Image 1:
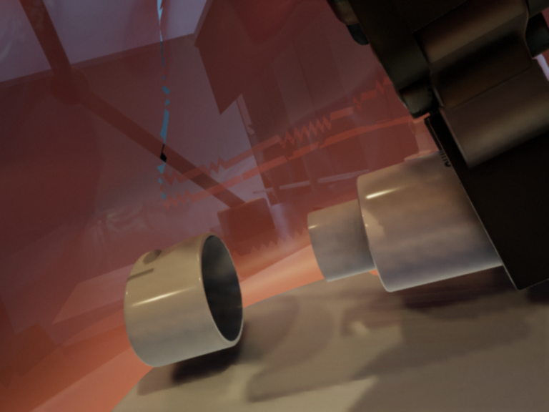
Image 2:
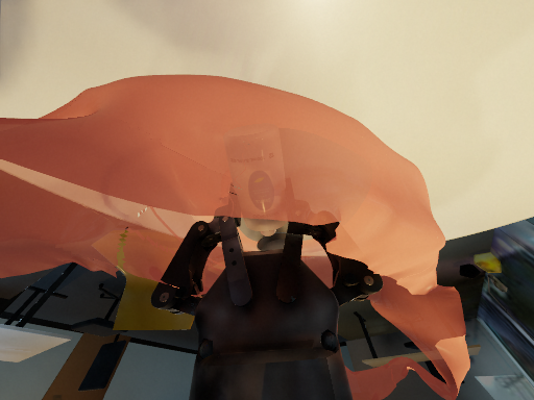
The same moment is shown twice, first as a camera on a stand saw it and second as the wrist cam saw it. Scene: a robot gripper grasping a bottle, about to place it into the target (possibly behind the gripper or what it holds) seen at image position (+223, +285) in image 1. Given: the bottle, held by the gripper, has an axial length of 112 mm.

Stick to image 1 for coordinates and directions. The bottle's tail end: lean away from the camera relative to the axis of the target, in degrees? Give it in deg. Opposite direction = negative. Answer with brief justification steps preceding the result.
If it were straight, the bottle would be seen about 88° from end-on
It's seen about 80° from end-on
Its tail end leans 88 - 80 = 8° closer to the camera, so its leading end points farther from the camera
=> -8
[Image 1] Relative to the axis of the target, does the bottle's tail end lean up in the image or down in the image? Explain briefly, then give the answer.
Leading end at (319, 246)
30 mm back along its center line: (437, 213)
If it were straight, that would be at (434, 210)
The difference has a component of 4.2 px down in the image
At about 4.12 px/mm, that's 4.2 / 4.12 = 1.0 mm
Its tail end leans asin(1.0 / 30) = 2° that way, so its leading end points up in the image
=> Down
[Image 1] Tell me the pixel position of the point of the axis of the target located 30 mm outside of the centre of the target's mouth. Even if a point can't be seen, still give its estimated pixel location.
(335, 250)
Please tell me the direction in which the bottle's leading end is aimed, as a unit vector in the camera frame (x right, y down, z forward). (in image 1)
[-0.93, 0.28, 0.23]
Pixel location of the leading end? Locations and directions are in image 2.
(268, 229)
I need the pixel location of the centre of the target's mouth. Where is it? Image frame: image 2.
(274, 242)
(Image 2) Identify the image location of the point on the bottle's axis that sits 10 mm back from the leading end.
(267, 223)
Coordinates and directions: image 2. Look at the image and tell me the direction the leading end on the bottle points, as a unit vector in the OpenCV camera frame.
[0.13, 0.77, 0.63]
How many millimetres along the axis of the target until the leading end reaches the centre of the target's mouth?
26.2 mm
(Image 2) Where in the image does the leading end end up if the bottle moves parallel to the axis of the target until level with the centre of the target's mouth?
(274, 243)
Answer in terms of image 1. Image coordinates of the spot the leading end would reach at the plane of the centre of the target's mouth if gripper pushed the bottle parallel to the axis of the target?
(221, 277)
